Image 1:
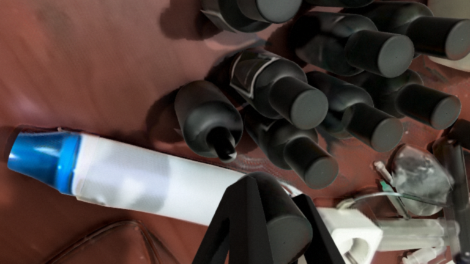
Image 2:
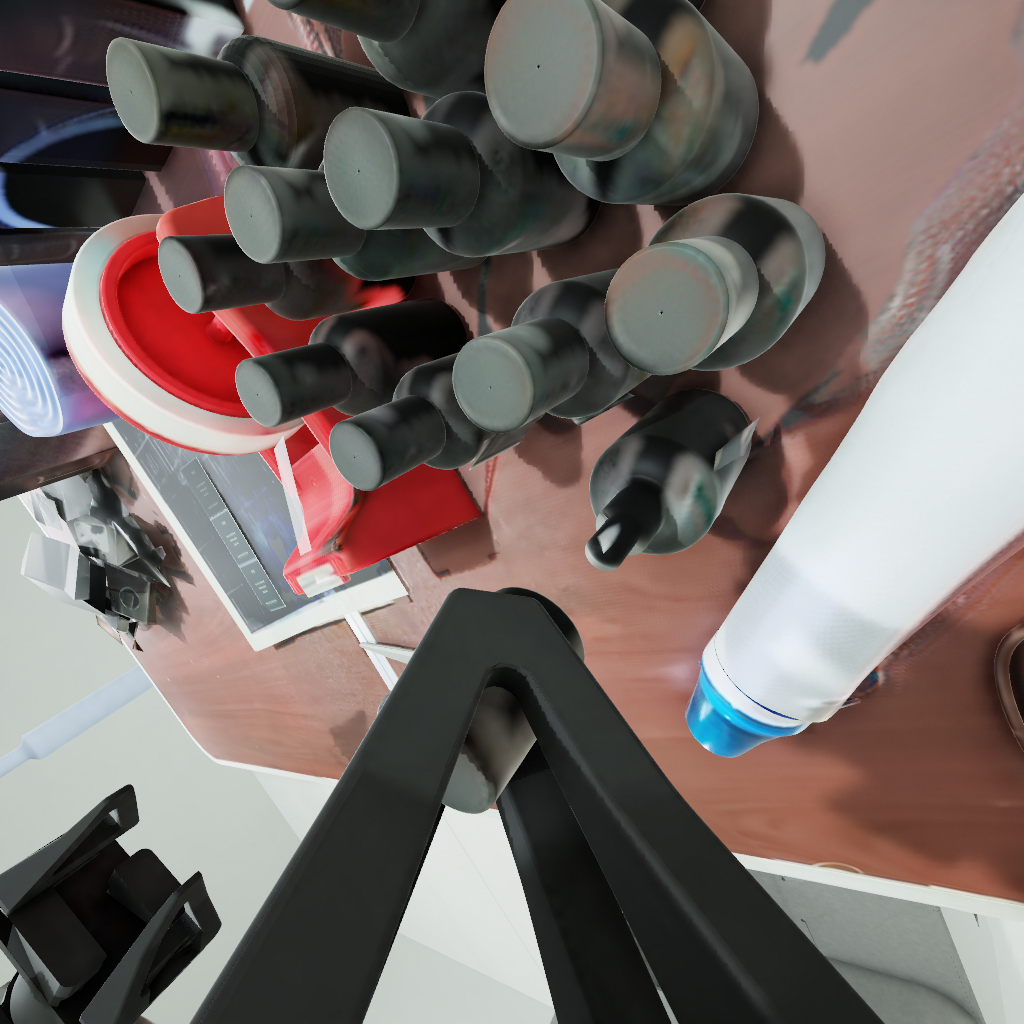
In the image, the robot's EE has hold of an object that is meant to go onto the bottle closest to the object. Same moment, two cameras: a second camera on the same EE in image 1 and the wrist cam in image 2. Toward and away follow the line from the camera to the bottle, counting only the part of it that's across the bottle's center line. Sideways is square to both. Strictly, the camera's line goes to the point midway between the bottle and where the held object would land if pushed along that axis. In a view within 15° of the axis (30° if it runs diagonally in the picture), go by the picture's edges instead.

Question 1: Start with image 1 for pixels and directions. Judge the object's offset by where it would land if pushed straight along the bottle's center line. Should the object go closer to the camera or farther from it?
Closer

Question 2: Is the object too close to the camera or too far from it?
Too far

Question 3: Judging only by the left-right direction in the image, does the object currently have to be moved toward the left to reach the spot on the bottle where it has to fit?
Yes

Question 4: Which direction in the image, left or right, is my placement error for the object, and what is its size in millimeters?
Right, 1.6 mm
